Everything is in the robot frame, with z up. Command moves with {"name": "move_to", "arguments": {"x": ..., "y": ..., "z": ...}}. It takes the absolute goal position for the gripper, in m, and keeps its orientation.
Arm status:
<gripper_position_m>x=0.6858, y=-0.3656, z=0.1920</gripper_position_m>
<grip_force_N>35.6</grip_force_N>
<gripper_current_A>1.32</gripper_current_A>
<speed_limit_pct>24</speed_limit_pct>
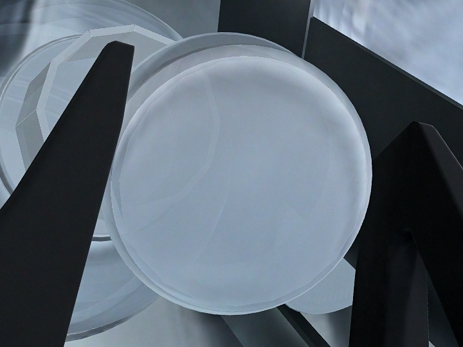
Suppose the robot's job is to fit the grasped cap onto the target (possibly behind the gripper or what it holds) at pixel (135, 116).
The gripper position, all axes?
x=0.6858, y=-0.3656, z=0.1920
